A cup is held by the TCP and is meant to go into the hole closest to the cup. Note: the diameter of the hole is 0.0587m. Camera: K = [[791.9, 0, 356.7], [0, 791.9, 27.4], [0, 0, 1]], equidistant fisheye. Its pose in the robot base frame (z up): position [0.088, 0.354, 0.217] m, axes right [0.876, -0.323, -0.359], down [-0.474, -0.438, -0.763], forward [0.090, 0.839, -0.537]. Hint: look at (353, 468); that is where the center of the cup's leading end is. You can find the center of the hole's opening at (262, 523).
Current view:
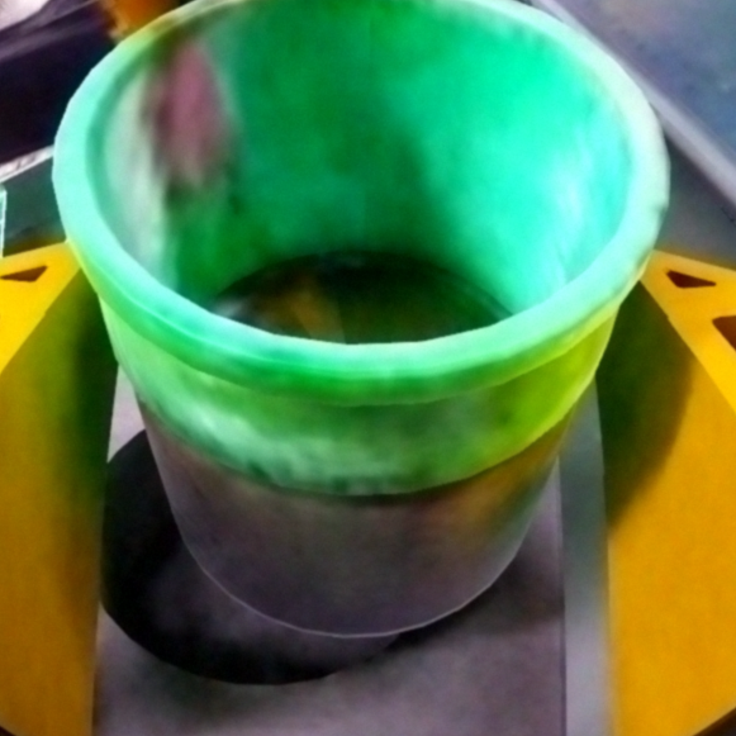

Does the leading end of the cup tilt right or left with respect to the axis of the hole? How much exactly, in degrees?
Right, 1°
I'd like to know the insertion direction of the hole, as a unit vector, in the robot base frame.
[-0.43, -0.09, -0.90]
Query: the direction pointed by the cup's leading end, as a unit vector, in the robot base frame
[-0.37, 0.07, -0.93]
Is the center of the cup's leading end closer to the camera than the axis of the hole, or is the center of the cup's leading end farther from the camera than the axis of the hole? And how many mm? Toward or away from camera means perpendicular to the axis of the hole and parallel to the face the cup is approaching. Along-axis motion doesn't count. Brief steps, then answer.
Leading end at (353, 468), hole at (262, 523)
Gap along the axis ≈ 10.3 mm
Pushed straight in, it lands at (351, 504)
Its miss has a component of 17.9 px farther from the camera
Scale that way ≈ 4.87 px/mm
Offset = 17.9 / 4.87 = 3.7 mm
So: Farther, 3.7 mm
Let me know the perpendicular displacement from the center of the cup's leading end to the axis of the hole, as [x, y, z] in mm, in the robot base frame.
[-13.5, 0.3, 6.5]
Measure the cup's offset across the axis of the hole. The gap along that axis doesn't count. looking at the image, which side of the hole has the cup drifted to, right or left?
right
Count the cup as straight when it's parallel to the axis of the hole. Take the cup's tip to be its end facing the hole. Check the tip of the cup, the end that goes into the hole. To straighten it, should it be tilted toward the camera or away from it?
Toward the camera
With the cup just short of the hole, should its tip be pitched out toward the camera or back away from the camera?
Out toward the camera
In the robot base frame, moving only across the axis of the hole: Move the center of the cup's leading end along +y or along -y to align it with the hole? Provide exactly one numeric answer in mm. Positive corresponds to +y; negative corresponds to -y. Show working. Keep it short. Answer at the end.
Move right ≈ -14.5 mm, along [0.88, -0.26, -0.40]
Move farther from the camera ≈ -3.7 mm, along [0.20, 0.96, -0.19]
y: -14.5 × -0.26 + -3.7 × 0.96 = 0.2 mm
So: 0.2
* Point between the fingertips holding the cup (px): (358, 277)
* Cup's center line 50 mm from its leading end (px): (359, 264)
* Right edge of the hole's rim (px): (445, 516)
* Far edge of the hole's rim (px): (265, 394)
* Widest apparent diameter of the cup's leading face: 366 px
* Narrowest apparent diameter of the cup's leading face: 310 px
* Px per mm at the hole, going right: 6.2
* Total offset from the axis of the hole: 15.0 mm
